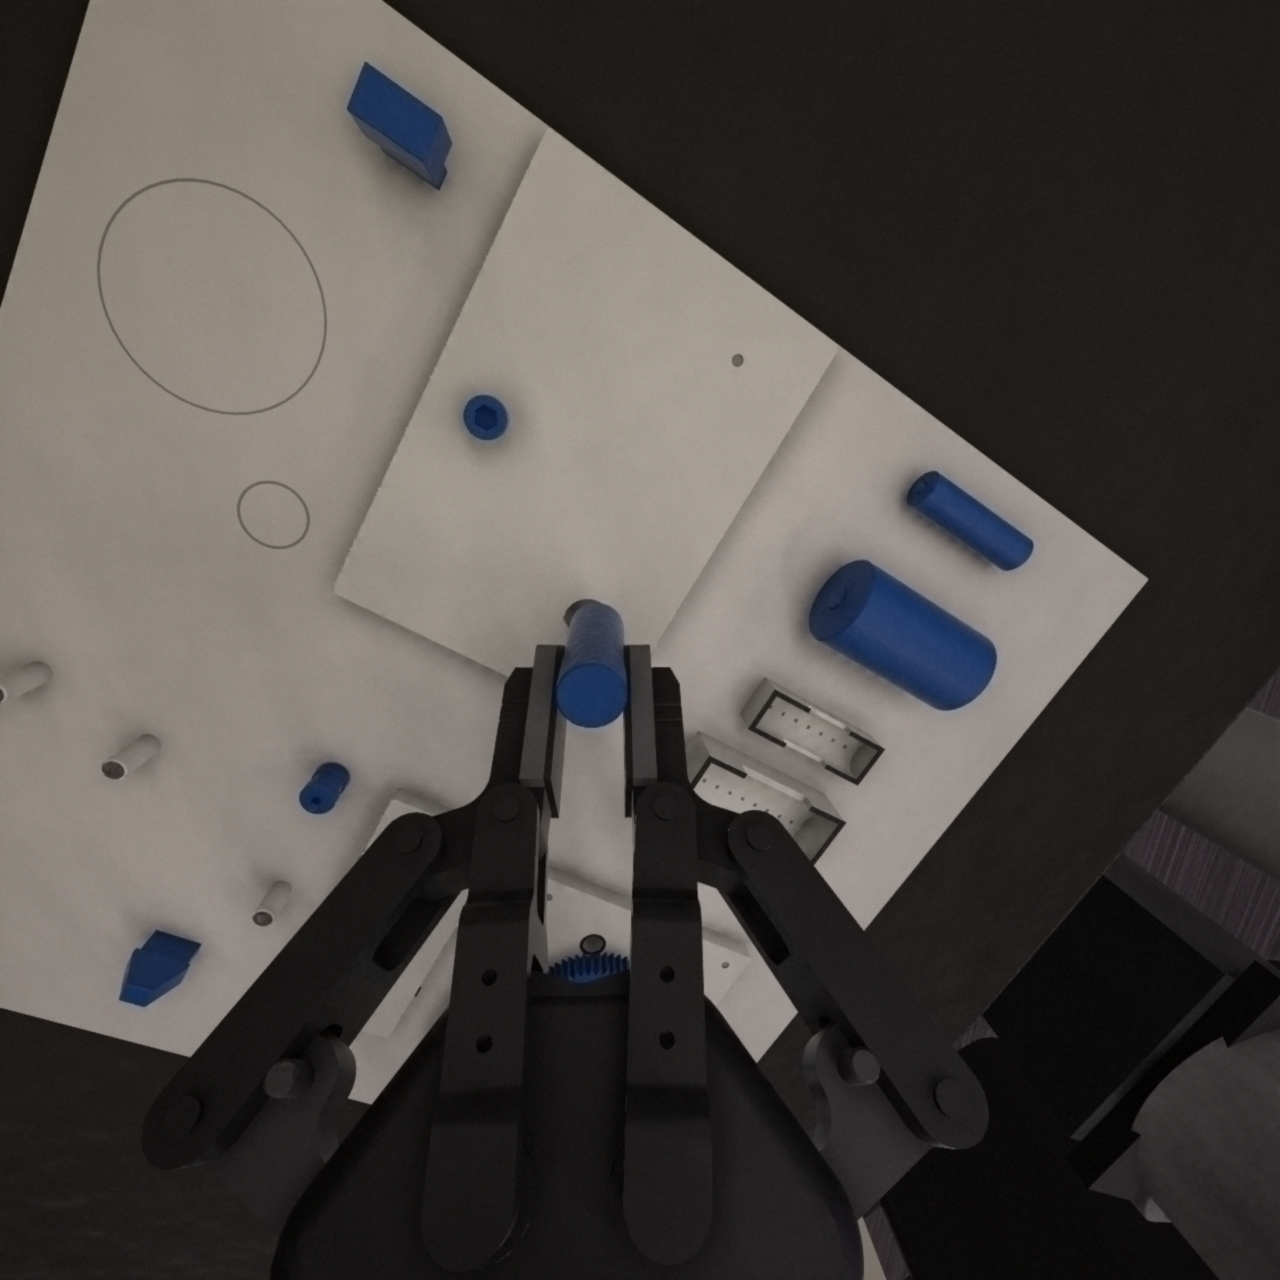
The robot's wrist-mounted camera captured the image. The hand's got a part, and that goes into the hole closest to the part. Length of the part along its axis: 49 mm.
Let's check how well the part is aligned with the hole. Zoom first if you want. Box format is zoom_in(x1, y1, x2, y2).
zoom_in(520, 540, 720, 740)
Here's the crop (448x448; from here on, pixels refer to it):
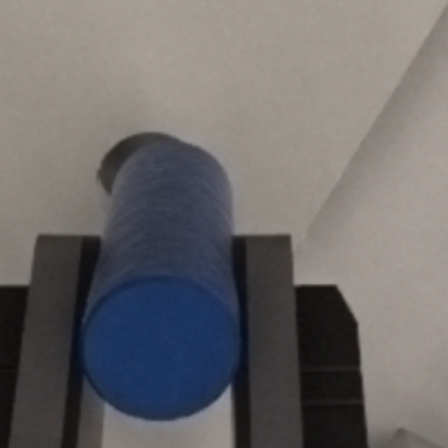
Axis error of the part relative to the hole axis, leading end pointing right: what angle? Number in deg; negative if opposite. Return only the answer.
+4
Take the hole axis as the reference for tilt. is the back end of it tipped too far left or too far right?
left
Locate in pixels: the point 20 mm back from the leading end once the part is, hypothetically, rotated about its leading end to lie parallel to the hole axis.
(181, 248)
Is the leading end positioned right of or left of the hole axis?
Right
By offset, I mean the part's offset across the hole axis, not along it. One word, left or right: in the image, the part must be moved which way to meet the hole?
left
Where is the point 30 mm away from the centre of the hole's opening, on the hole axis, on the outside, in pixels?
(158, 251)
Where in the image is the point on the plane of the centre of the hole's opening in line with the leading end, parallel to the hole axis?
(162, 138)
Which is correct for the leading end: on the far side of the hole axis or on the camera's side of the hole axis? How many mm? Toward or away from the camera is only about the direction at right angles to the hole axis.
7.3 mm to the camera's side
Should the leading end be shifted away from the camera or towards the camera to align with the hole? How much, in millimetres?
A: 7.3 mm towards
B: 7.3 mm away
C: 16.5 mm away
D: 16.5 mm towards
B
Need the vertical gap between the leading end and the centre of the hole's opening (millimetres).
30.2
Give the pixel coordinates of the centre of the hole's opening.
(151, 185)
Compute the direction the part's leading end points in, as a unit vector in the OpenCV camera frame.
[-0.04, -0.33, 0.94]
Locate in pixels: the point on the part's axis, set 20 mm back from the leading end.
(168, 250)
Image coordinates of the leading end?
(172, 197)
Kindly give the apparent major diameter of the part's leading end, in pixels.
120
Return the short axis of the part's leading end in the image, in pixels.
113
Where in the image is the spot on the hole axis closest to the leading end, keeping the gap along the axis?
(159, 251)
